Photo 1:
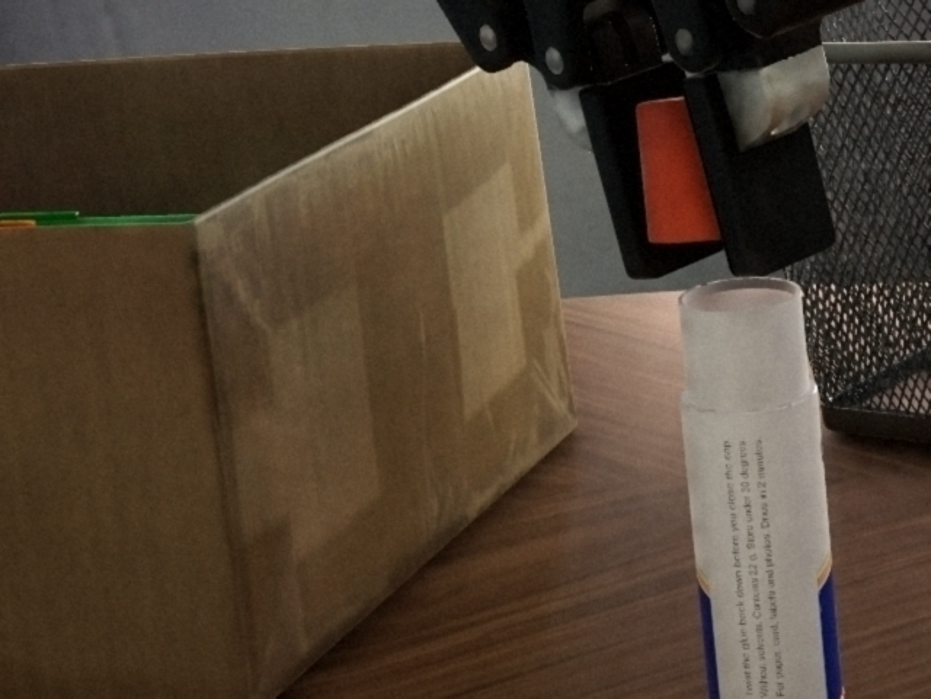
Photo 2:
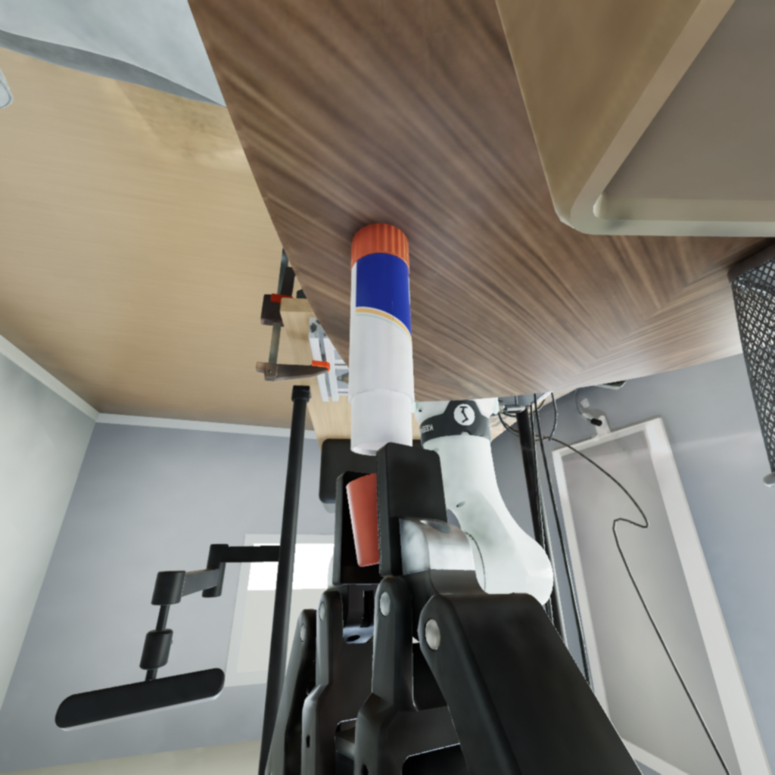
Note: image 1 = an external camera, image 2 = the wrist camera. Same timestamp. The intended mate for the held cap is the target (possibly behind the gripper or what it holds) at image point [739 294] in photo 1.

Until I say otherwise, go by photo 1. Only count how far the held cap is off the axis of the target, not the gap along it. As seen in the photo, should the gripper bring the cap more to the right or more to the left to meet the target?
It should bring it more to the right.
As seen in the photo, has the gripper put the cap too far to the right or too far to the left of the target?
It has put it too far to the left.
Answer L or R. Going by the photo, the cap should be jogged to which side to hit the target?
R
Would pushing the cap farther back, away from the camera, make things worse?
Yes
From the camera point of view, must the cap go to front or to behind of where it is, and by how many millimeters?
To front, 1.4 mm
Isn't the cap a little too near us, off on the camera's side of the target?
No
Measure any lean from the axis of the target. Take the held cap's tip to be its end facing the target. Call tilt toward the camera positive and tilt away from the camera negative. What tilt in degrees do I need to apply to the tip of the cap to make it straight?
-11°
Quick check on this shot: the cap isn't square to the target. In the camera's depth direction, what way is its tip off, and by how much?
Toward the camera, 11°
